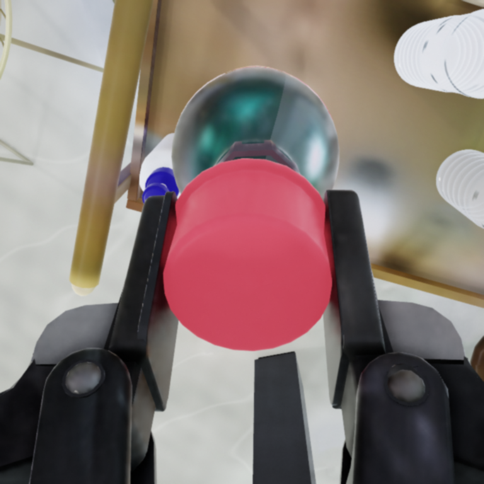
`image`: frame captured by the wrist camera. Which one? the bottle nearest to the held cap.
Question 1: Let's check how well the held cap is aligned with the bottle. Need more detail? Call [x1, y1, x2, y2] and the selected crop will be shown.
[120, 110, 370, 360]
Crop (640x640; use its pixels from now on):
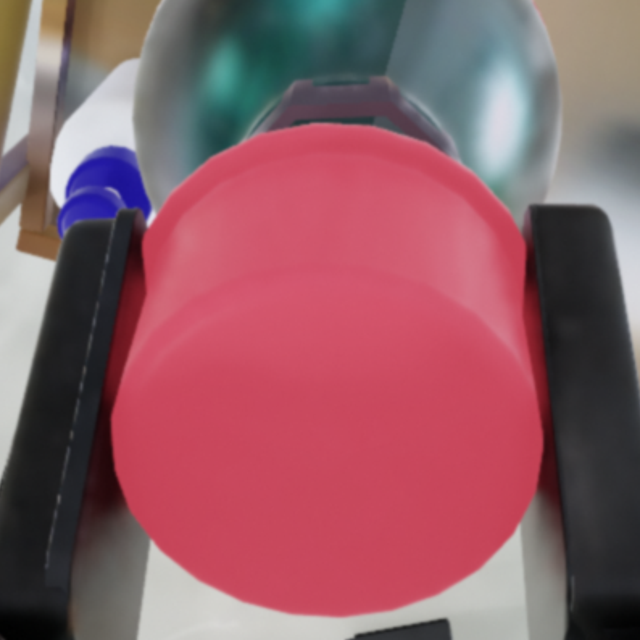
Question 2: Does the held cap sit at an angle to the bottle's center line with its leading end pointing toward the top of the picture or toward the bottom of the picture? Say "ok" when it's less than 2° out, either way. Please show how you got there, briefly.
Leading end at (333, 308)
20 mm back along its center line: (325, 458)
If it were straight, that would be at (328, 403)
The difference has a component of 58.3 px toward the bottom of the picture
At about 13.48 px/mm, that's 58.3 / 13.48 = 4.3 mm
Its rear end leans asin(4.3 / 20) = 12° that way, so its leading end points toward the top of the picture
So: up
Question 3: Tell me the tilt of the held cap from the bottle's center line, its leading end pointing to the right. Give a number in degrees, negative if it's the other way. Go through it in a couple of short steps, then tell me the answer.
Leading end at (333, 308)
20 mm back along its center line: (325, 458)
If it were straight, that would be at (328, 403)
The difference has a component of 2.7 px to the left
At about 14.67 px/mm, that's 2.7 / 14.67 = 0.2 mm
Its rear end leans asin(0.2 / 20) = 1° that way, so its leading end points to the right
So: 1
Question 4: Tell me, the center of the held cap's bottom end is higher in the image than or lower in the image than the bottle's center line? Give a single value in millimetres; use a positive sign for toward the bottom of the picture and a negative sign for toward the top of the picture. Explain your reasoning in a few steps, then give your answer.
Leading end at (333, 308), bottle at (346, 224)
Gap along the axis ≈ 27.0 mm
Pushed straight on, it lands at (339, 223)
Its miss has a component of 0.8 px toward the top of the picture
Scale that way ≈ 9.62 px/mm
Offset = 0.8 / 9.62 = 0.1 mm
So: -0.1
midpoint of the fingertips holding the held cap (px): (335, 292)
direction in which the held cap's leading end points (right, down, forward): [0.04, -0.53, 0.84]
